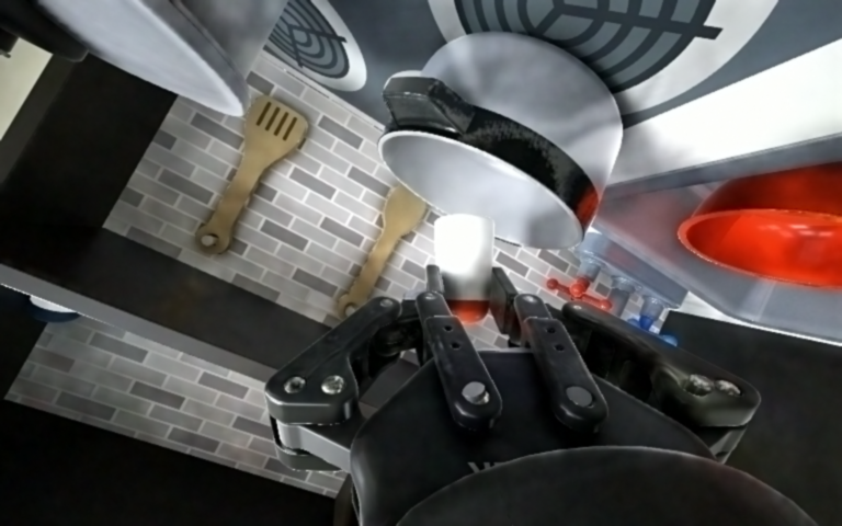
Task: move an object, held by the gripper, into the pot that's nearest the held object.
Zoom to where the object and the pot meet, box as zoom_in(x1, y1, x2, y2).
zoom_in(270, 50, 680, 460)
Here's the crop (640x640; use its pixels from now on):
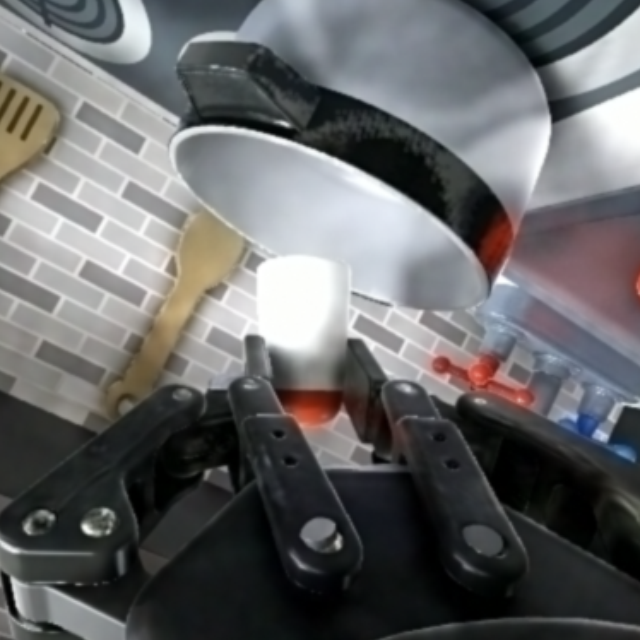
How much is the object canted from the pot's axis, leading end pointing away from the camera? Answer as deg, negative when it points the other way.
3
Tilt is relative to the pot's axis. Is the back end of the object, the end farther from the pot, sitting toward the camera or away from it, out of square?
Toward the camera
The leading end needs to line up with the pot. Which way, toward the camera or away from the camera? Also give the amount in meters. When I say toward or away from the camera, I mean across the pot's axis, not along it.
away, 0.0013 m
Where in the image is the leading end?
(303, 266)
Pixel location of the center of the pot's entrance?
(315, 236)
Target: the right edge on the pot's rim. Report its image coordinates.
(460, 307)
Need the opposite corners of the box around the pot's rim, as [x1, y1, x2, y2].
[176, 133, 479, 309]
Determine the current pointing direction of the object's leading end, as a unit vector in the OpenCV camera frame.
[0.03, -0.99, 0.11]
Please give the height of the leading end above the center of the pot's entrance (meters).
0.0126 m
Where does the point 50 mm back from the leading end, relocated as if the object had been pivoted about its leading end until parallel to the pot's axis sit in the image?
(241, 386)
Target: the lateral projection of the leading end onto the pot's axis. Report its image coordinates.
(300, 265)
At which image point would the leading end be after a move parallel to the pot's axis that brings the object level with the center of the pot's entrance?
(318, 236)
